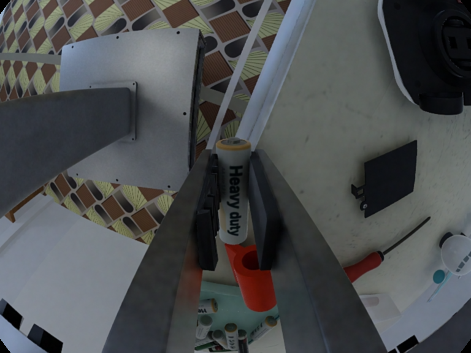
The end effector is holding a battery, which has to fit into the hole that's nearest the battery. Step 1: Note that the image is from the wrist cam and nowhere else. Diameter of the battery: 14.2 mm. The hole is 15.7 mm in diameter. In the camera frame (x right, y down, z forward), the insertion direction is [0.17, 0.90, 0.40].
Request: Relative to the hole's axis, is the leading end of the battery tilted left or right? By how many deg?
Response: Left, 10°
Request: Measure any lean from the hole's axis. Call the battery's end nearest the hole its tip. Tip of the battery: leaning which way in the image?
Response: Left
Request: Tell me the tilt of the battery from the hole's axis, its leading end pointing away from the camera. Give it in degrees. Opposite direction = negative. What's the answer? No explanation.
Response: 2
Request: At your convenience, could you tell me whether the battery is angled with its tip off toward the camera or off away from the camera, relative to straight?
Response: Away
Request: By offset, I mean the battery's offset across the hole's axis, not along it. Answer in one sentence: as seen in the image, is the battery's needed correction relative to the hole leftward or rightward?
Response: Its needed correction is rightward.
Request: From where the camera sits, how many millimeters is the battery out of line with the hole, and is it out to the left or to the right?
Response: 8.9 mm, to the left
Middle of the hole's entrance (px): [254, 259]
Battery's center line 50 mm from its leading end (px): [233, 139]
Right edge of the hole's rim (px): [267, 256]
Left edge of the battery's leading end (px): [219, 237]
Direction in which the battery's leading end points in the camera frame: [-0.01, 0.91, 0.42]
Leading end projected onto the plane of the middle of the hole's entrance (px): [240, 263]
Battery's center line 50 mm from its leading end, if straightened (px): [211, 141]
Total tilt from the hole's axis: 11°
